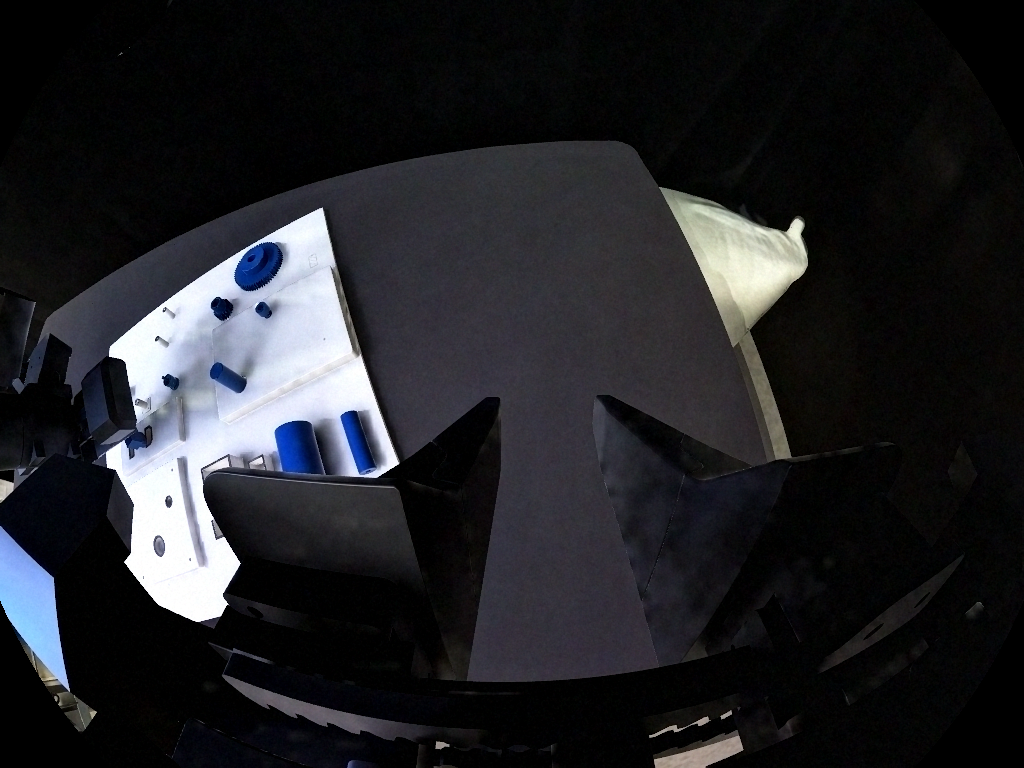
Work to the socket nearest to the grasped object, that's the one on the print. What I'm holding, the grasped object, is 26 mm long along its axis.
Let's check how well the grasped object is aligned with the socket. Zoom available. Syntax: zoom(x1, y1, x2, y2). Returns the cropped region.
zoom(80, 380, 180, 480)
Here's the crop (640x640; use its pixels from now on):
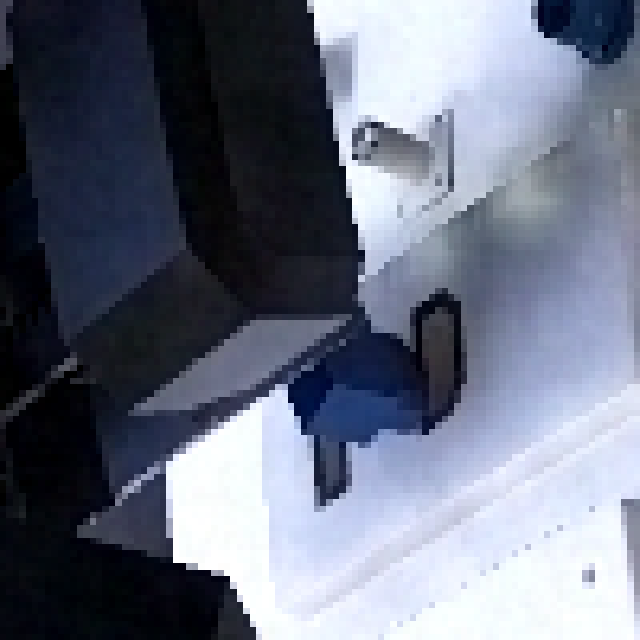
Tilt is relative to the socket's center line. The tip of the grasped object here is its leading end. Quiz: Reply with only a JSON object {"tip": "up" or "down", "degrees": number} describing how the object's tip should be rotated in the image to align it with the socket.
{"tip": "down", "degrees": 6}
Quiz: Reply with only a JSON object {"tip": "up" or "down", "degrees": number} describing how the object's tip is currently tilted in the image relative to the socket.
{"tip": "up", "degrees": 6}
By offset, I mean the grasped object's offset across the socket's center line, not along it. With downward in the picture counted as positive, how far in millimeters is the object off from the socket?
+6 mm
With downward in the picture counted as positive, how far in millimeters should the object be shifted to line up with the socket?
-6 mm
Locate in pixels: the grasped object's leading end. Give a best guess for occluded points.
(405, 381)
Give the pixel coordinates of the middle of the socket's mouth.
(438, 357)
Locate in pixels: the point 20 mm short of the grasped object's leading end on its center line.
(323, 364)
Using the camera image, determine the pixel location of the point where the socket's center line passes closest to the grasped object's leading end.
(419, 350)
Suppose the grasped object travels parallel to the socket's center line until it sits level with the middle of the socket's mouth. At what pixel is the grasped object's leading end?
(424, 387)
